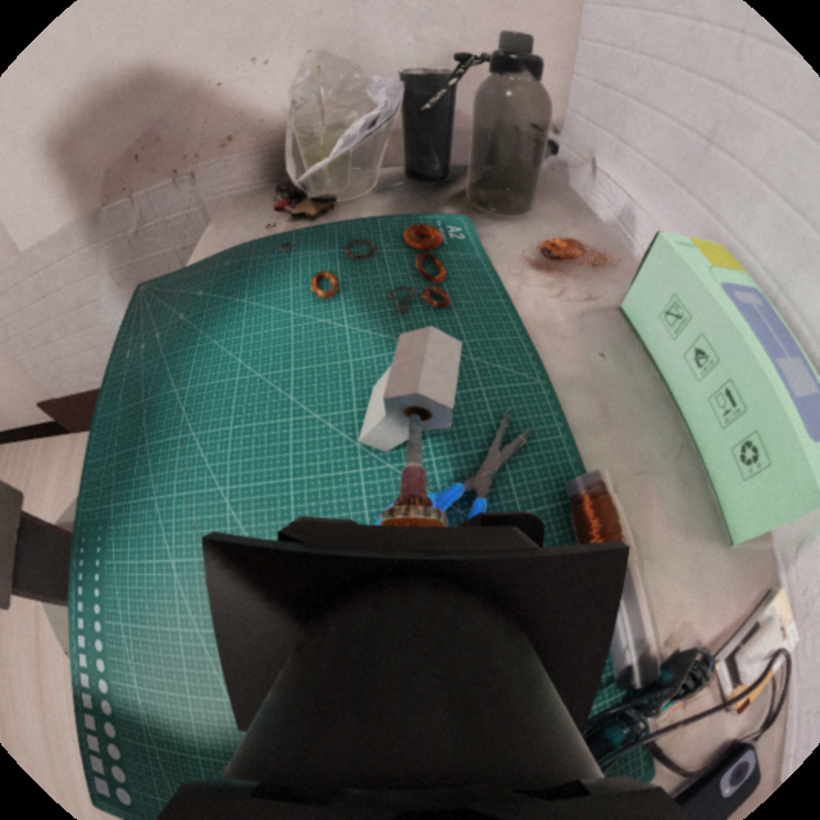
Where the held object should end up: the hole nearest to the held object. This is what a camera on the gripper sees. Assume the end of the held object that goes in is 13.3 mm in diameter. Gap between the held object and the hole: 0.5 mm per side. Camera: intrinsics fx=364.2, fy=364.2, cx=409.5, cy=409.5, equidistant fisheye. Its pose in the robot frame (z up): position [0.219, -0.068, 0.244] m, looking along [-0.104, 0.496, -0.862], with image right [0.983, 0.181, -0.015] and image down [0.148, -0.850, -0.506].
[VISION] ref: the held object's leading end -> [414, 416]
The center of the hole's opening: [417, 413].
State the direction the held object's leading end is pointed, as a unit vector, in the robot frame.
[-0.16, 0.99, 0.01]
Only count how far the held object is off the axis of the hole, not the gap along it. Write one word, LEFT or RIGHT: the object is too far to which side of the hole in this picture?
LEFT
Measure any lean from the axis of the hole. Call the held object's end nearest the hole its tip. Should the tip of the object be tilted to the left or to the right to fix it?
The tip should be tilted to the right.
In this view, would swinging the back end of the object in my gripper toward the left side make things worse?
No
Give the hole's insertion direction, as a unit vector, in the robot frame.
[0.00, 1.00, 0.00]
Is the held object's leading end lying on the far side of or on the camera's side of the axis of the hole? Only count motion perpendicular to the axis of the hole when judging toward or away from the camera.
camera's side
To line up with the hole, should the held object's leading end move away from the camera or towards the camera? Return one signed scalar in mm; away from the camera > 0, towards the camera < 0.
6
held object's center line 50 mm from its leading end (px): [413, 505]
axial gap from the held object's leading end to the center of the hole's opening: 5 mm
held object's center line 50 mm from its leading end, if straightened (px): [397, 503]
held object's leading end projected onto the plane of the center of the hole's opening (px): [416, 408]
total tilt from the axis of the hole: 9 deg
